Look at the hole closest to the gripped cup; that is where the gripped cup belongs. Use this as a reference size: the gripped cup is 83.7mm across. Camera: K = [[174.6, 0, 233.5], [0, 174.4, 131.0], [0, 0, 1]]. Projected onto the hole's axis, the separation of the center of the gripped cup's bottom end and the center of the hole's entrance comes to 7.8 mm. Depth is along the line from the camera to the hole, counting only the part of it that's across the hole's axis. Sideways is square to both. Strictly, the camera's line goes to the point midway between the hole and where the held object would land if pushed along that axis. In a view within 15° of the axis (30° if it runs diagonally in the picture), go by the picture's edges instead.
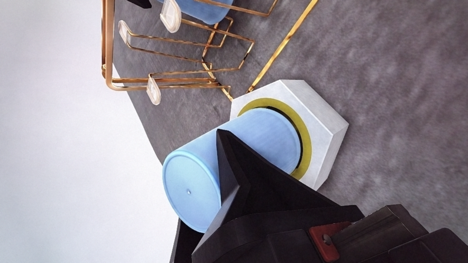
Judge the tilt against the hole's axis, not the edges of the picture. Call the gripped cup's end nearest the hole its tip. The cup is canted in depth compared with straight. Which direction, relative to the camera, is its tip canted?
Away from the camera
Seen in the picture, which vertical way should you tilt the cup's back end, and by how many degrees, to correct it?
Up, 5°
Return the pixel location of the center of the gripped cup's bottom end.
(262, 145)
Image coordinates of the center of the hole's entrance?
(265, 143)
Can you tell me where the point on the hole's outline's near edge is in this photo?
(298, 129)
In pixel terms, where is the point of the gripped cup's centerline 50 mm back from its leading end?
(237, 161)
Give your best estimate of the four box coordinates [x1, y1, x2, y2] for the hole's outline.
[238, 105, 302, 179]
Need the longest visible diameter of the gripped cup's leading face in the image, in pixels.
76 px
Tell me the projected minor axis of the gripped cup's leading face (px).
65 px
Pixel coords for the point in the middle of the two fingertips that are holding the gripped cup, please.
(204, 161)
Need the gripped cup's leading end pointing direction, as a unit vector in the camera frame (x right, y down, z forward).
[0.56, -0.22, 0.80]
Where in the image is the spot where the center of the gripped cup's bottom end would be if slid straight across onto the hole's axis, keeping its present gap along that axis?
(261, 145)
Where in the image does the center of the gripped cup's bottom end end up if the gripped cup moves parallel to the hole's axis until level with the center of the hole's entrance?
(266, 143)
